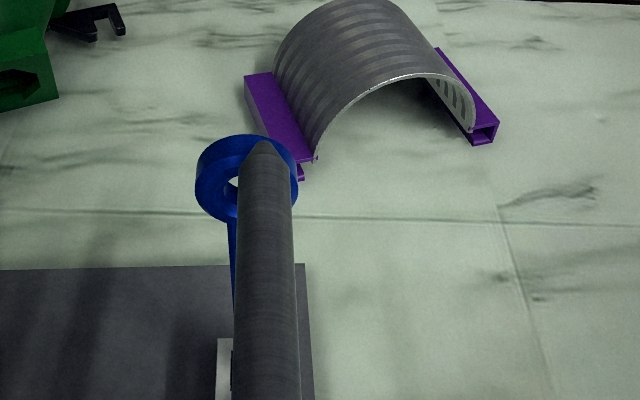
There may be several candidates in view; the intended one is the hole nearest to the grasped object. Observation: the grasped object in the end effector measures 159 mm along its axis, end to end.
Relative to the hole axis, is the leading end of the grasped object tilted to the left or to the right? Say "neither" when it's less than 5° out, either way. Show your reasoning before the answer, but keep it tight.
Leading end at [263, 145]
50 mm back along its center line: [265, 324]
If it were straight, that would be at [267, 325]
The difference has a component of 1.9 px to the left
At about 5.35 px/mm, that's 1.9 / 5.35 = 0.4 mm
Its tail end leans asin(0.4 / 50) = 0° that way
Answer: neither

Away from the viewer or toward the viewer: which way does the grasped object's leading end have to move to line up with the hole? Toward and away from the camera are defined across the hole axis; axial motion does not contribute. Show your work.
Leading end at [263, 145], hole at [246, 197]
Gap along the axis ≈ 1.1 mm
Pushed straight in, it lands at [263, 142]
Its miss has a component of 54.8 px toward the viewer
Scale that way ≈ 2.76 px/mm
Offset = 54.8 / 2.76 = 19.9 mm
Answer: Away
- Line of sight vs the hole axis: 47°
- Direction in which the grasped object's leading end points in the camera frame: [-0.07, -0.73, 0.68]
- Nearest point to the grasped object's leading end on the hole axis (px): [246, 200]
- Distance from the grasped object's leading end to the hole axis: 20.4 mm
